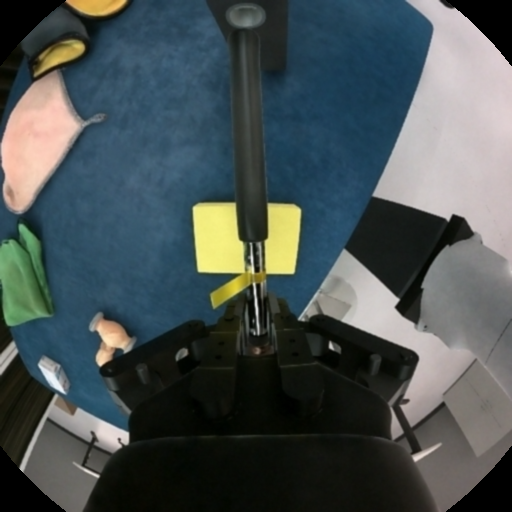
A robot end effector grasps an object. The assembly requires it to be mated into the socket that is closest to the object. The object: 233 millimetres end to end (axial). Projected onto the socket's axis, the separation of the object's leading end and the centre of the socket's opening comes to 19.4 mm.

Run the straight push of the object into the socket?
Not yet. Tilt the object's tail end 3 deg away from the viewer, pivoting on its leading end. Shift the object 1.9 mm to the right. Then guide it straight in.
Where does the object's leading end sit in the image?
[243, 37]
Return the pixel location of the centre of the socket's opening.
[245, 16]
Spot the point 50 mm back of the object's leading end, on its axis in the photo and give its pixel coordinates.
[246, 102]
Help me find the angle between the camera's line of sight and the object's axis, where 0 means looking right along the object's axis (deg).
51 deg
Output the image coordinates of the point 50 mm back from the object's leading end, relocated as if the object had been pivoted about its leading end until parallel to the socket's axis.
[246, 104]
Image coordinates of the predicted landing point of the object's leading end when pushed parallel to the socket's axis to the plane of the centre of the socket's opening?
[242, 17]
